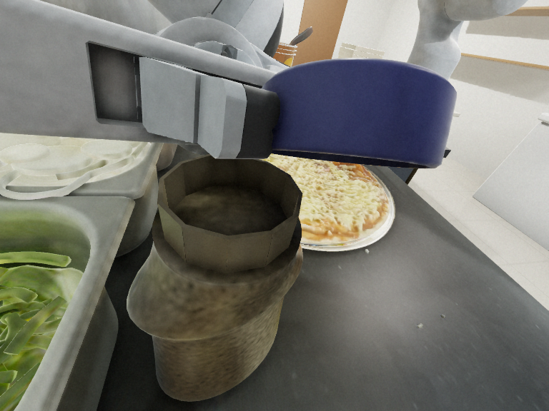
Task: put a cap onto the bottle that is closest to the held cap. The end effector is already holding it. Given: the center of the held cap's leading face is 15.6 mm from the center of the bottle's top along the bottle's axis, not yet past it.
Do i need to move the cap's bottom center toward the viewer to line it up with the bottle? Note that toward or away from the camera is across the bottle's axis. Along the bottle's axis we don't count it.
Yes
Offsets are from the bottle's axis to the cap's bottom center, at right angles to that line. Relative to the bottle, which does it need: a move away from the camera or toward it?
toward
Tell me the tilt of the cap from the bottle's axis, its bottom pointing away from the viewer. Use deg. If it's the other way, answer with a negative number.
-27
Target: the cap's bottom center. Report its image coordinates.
(338, 159)
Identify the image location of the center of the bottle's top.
(234, 186)
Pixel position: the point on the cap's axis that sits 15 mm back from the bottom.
(345, 113)
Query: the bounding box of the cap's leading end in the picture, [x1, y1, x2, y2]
[254, 148, 440, 169]
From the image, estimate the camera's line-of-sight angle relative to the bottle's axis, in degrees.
55
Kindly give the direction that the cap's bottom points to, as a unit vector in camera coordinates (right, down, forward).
[-0.11, 0.98, 0.19]
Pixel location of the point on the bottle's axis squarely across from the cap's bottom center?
(237, 146)
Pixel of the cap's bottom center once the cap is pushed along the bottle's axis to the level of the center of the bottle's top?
(324, 195)
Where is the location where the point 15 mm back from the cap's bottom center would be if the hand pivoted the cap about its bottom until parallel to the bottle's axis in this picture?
(355, 114)
